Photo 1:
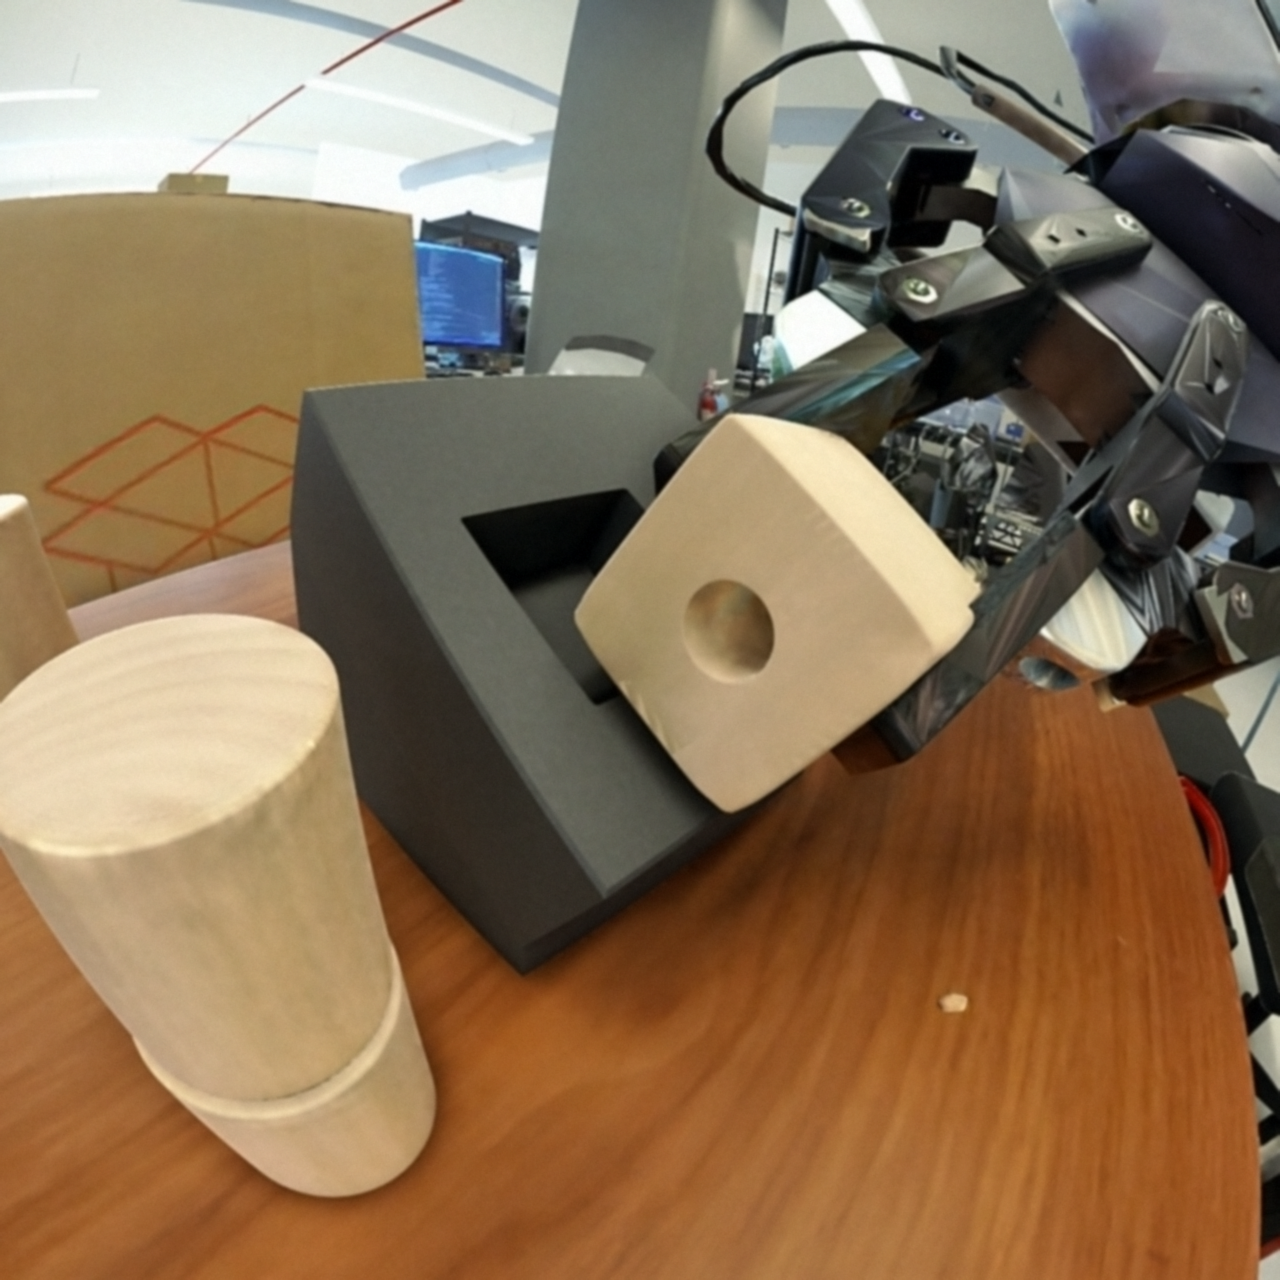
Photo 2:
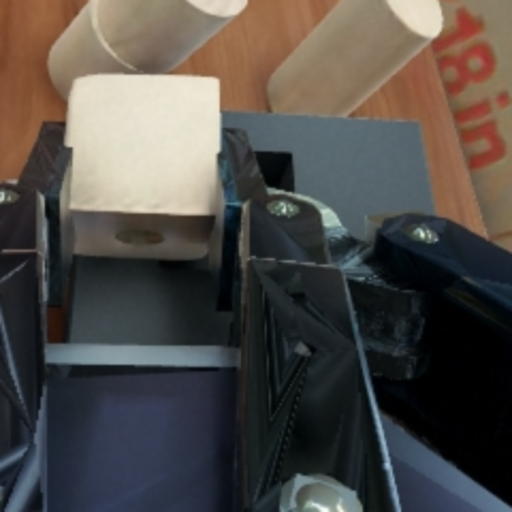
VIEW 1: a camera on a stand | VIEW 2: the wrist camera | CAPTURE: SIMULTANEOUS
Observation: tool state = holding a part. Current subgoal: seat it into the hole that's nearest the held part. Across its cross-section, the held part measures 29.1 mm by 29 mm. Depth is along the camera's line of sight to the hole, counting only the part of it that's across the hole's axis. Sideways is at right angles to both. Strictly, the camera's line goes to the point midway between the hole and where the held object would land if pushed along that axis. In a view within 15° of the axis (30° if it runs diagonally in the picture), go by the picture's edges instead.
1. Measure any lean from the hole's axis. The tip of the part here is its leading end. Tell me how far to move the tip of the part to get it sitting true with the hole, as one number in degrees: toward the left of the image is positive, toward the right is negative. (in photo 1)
-3°

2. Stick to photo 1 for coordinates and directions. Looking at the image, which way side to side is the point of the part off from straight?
Left

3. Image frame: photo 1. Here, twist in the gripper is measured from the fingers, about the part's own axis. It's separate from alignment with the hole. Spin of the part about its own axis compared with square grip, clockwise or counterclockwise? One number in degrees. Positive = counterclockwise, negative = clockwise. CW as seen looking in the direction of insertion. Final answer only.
-1

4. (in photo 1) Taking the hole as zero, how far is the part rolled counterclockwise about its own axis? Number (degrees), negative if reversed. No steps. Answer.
0

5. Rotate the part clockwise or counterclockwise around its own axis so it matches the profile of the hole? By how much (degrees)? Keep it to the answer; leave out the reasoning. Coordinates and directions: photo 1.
0°

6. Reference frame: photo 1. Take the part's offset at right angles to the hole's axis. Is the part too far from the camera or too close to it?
Too close to the camera, by 7.5 mm.

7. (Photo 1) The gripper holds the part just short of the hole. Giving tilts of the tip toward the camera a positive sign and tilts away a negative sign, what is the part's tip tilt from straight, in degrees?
+7°

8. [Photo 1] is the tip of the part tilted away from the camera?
no
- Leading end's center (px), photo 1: (710, 684)
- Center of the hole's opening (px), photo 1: (610, 578)
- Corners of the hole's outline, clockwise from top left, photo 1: (459, 517), (625, 487), (747, 634), (589, 709)
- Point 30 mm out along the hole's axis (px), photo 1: (723, 404)
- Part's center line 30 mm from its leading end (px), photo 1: (880, 517)
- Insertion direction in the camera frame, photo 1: [-0.44, 0.58, 0.69]
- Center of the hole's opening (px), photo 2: (228, 207)
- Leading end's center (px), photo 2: (140, 196)
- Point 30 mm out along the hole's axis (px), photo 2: (250, 136)
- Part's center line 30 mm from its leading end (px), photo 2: (143, 139)
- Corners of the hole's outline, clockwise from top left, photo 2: (162, 145), (292, 152), (301, 274), (158, 267)
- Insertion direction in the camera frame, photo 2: [-0.06, 0.47, 0.88]
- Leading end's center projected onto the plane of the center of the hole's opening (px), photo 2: (140, 202)
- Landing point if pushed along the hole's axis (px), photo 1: (699, 696)
